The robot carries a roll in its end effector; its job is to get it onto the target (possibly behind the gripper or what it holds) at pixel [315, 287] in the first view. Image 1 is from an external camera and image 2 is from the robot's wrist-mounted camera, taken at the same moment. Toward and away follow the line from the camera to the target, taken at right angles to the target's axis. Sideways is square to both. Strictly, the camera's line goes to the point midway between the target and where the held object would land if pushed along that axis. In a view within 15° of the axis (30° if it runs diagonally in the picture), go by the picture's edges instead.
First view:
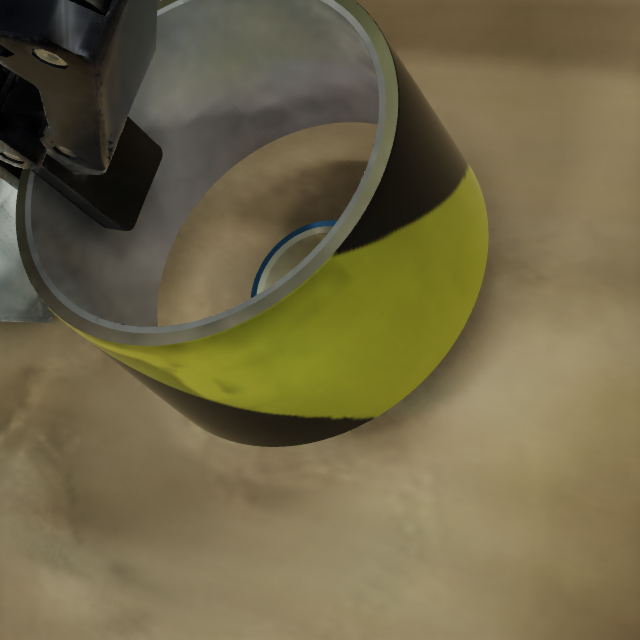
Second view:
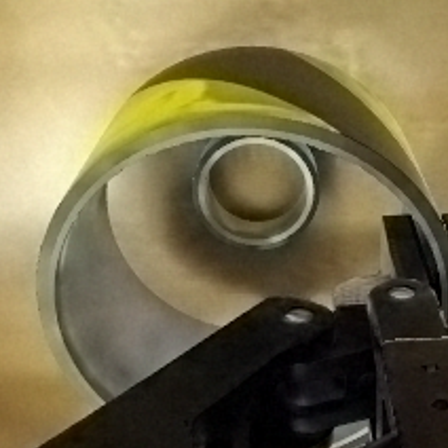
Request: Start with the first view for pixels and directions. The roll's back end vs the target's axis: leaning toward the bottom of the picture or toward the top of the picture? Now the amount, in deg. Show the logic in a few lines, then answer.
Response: Leading end at (307, 269)
50 mm back along its center line: (202, 155)
If it were straight, that would be at (197, 166)
The difference has a component of 11.7 px toward the top of the picture
At about 5.02 px/mm, that's 11.7 / 5.02 = 2.3 mm
Its back end leans asin(2.3 / 50) = 3° that way, so its leading end points toward the bottom of the picture
Answer: 3° up
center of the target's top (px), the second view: (255, 192)
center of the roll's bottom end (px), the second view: (254, 207)
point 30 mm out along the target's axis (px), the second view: (252, 239)
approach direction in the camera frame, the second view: [-0.03, -0.25, 0.97]
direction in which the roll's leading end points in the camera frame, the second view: [-0.03, -0.30, 0.95]
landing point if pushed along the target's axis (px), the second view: (254, 198)
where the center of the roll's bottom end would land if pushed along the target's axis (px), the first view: (319, 280)
